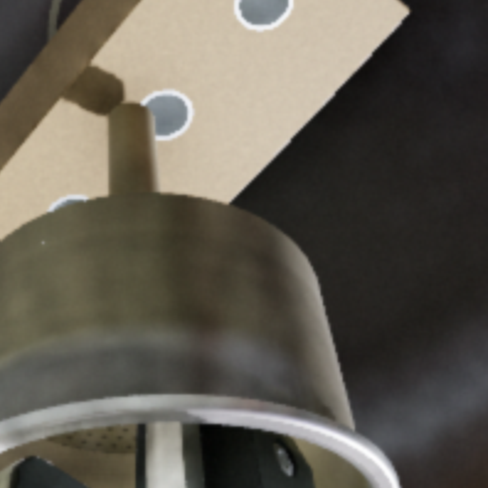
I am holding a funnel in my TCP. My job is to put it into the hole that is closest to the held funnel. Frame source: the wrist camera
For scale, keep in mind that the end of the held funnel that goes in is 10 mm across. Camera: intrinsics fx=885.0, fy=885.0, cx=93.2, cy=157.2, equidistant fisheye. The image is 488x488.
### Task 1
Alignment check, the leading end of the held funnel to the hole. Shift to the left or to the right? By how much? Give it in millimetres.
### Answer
7.2 mm right
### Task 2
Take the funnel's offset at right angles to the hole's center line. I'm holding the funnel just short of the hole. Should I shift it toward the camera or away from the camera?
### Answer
I should shift it away from the camera.
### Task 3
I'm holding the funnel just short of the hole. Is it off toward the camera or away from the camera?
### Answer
It's off toward the camera.
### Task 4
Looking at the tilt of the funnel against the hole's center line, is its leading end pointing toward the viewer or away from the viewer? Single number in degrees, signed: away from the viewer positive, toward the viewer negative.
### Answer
-1
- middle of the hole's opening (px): (164, 115)
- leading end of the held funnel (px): (130, 121)
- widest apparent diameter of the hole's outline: 50 px
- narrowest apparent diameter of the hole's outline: 41 px
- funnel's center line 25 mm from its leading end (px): (135, 200)
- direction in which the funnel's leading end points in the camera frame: [0.00, -0.63, 0.78]
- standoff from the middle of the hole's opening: 4.8 mm
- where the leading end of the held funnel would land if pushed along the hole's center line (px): (127, 109)
